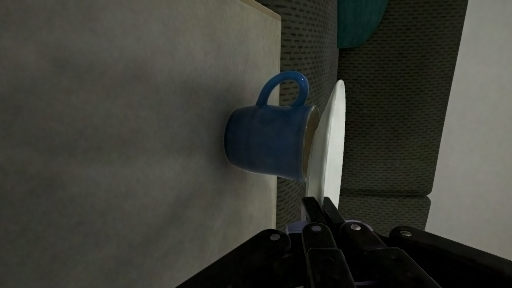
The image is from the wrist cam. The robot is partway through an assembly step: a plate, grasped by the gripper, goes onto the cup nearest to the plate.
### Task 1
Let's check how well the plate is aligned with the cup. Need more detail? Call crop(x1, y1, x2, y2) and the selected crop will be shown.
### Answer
crop(190, 30, 420, 260)
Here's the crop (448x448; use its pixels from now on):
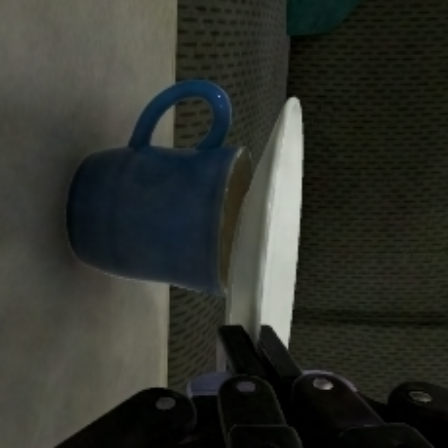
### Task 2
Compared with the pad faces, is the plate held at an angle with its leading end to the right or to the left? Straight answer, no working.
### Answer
Left
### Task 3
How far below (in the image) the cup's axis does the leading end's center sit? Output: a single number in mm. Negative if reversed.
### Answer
21.6
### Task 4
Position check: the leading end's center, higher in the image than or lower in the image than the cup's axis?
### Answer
Lower
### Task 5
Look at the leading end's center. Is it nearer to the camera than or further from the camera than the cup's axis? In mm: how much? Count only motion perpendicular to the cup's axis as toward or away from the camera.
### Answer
Hard to tell from this view: probably between 13.0 mm nearer and 5.0 mm further. A closer look or another angle would help.
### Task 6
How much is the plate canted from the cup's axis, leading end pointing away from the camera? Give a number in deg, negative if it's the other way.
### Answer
-0.9
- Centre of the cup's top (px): [238, 222]
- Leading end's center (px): [242, 276]
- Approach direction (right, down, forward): [-0.93, -0.10, 0.37]
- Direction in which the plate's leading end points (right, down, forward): [-0.93, -0.08, 0.35]
